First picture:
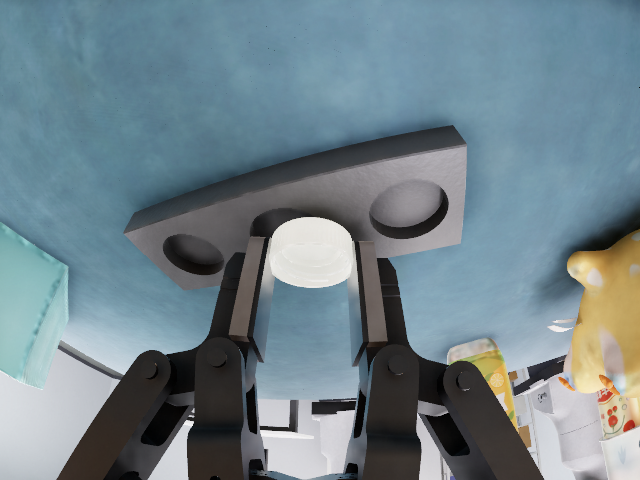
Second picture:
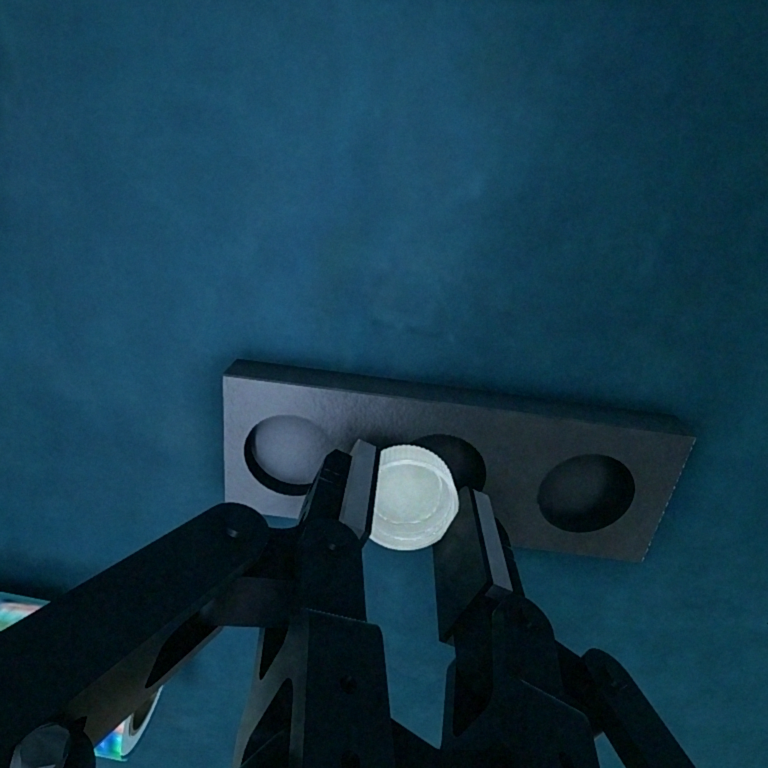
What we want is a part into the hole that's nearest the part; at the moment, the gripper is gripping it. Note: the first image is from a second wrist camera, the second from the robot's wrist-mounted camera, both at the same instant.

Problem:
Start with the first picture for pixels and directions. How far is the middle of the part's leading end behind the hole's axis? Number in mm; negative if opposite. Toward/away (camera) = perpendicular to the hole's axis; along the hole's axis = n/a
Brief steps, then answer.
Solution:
The first picture: leading end at [312, 242], hole at [287, 236]
The second picture: leading end at [404, 486], hole at [438, 475]
Let g be the gap along the axis, d the offset away from the first picture's camera, and s the offset to the right in the first picture
s ≈ 9.2 mm
In the first picture it looks 1.0 mm out along the axis: 0.75 g + 0.66 d - 0.04 s = 1.0
In the second picture it looks 2.4 mm out along the axis: 0.56 g - 0.66 d - 0.5 s = 2.4
Solving: g = 6.4 mm, d = -5.2 mm
=> -5.2
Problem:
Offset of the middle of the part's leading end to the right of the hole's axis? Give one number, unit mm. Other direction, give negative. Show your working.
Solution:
Leading end at [312, 242], hole at [287, 236]
Gap along the axis ≈ 6.4 mm
Pushed straight in, it lands at [312, 229]
Its miss has a component of 24.1 px to the right
Scale that way ≈ 2.62 px/mm
Offset = 24.1 / 2.62 = 9.2 mm
=> 9.2
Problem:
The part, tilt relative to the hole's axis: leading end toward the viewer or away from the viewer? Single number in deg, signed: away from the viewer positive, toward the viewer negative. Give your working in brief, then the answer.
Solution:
If it were straight, the part would be seen about 49° from end-on
It's seen about 54° from end-on
Its tail end leans 54 - 49 = 5° away from the viewer, so its leading end points toward the viewer
=> -5
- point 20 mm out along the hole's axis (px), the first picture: [283, 279]
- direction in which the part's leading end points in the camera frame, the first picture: [0.02, -0.80, 0.60]
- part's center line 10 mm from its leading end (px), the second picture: [406, 505]
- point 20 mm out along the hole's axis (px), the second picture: [442, 516]
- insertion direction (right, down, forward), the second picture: [0.05, -0.39, 0.92]
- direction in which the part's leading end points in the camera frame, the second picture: [0.01, -0.33, 0.94]
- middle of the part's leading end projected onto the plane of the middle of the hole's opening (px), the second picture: [404, 474]
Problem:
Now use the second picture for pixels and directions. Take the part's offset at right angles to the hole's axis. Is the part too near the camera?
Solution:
Yes
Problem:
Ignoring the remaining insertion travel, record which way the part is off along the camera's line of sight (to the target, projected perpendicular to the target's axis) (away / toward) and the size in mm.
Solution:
Toward, 0.8 mm
